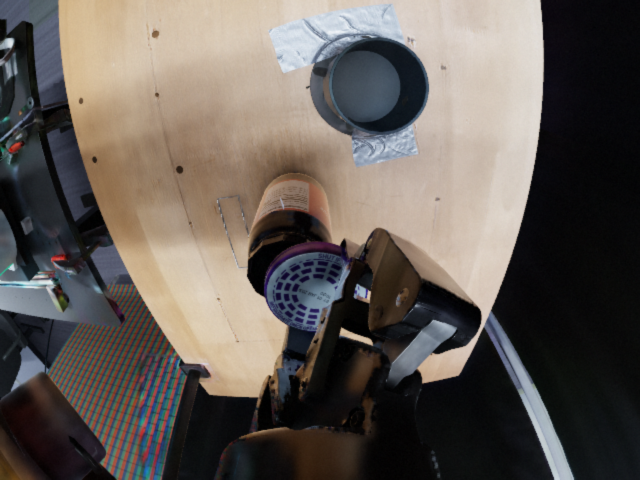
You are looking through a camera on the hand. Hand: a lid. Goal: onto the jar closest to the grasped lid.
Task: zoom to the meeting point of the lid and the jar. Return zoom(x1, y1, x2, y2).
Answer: zoom(180, 110, 440, 370)
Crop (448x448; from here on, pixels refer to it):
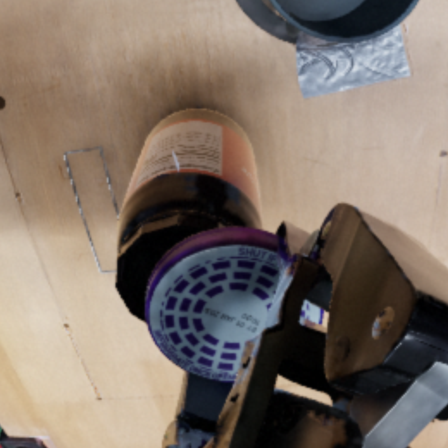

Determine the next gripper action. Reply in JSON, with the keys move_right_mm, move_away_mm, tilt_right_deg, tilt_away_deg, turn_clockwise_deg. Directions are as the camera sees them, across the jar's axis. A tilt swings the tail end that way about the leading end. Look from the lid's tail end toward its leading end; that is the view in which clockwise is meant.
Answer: {"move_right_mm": -19.7, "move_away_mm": 7.1, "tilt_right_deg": 0, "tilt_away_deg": 6, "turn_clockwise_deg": 0}

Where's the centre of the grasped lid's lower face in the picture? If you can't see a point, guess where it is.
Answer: [234, 304]

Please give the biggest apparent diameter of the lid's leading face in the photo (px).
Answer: 176 px

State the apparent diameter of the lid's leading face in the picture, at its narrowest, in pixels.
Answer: 142 px

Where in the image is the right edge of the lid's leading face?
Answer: [321, 307]

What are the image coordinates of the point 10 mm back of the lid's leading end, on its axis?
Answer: [235, 321]

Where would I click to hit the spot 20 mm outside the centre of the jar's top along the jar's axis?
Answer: [182, 318]

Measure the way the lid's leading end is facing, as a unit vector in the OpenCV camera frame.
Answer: [-0.04, -0.44, 0.90]

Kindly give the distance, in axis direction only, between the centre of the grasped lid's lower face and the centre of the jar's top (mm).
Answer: 19 mm

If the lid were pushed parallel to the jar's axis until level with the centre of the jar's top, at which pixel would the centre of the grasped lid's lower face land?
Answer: [233, 274]

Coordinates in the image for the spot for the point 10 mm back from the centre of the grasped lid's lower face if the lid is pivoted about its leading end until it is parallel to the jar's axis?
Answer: [234, 323]
